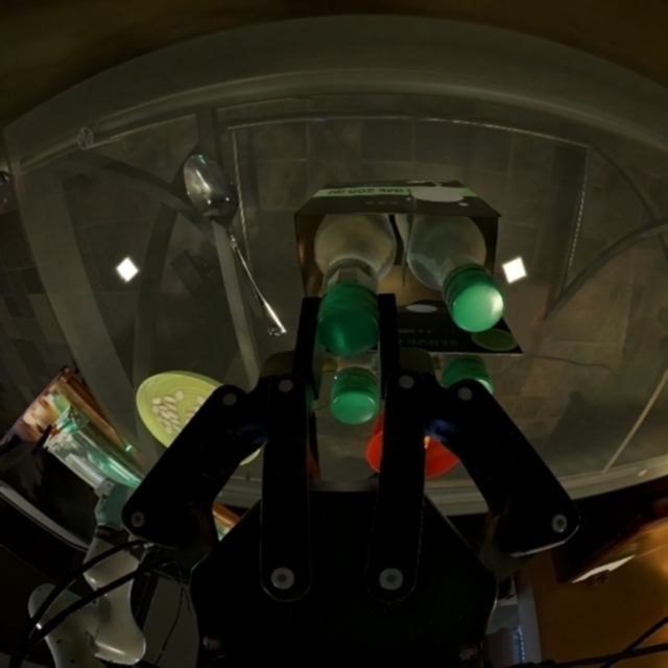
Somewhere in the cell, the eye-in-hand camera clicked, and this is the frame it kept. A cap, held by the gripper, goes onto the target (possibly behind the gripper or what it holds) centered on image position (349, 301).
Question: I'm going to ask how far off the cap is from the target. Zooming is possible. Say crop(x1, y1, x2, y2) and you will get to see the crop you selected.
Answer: crop(310, 260, 420, 370)
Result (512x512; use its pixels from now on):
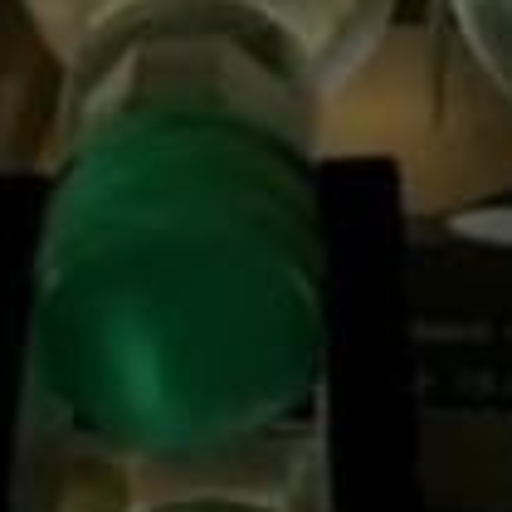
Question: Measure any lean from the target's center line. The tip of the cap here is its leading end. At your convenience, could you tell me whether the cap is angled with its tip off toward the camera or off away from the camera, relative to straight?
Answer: Toward
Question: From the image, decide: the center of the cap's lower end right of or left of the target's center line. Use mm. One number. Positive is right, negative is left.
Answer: 1
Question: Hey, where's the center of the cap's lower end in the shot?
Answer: (189, 220)
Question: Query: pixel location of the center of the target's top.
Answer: (185, 194)
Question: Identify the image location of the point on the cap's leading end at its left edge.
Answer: (46, 209)
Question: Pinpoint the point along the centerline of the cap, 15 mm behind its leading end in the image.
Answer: (183, 322)
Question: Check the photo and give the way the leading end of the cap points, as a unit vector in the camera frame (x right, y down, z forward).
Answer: [0.07, -0.61, 0.79]
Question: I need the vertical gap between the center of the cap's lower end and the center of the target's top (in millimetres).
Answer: 2 mm
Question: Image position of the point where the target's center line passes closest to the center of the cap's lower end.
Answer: (185, 203)
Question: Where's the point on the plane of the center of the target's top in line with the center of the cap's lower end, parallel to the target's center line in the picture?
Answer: (190, 211)
